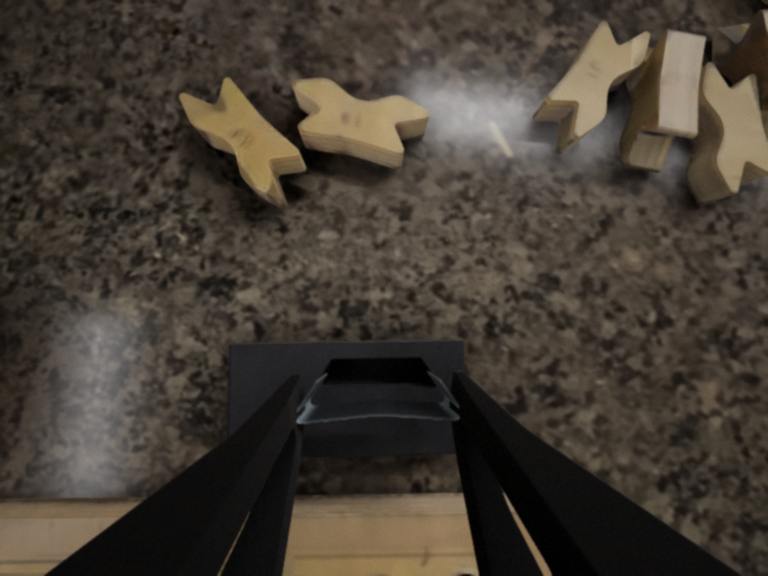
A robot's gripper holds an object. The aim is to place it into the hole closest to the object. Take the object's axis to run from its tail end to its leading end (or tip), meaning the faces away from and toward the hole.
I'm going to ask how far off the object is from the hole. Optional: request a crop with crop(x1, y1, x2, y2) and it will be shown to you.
crop(270, 270, 490, 490)
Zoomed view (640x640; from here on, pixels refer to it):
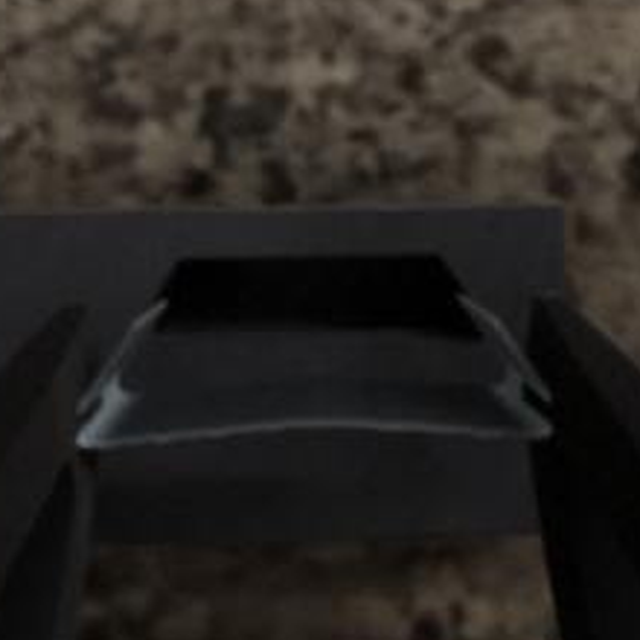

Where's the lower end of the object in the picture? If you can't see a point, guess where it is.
(313,346)

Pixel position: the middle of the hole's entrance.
(309,301)

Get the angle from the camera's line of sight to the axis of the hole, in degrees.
7

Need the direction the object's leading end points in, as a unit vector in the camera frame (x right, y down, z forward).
[-0.03, 0.12, 0.99]

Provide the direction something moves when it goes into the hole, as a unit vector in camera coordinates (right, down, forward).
[-0.03, 0.10, 0.99]

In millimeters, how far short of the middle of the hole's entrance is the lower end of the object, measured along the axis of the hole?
Can't tell exactly when looking along the axis: roughly 17 to 33 mm. A side view would help.

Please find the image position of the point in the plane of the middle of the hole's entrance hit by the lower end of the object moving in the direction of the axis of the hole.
(311,320)

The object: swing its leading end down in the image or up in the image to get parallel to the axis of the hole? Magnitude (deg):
1 deg up

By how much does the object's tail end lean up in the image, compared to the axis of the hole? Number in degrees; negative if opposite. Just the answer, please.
1

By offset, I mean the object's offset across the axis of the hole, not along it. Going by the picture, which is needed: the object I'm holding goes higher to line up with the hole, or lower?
higher
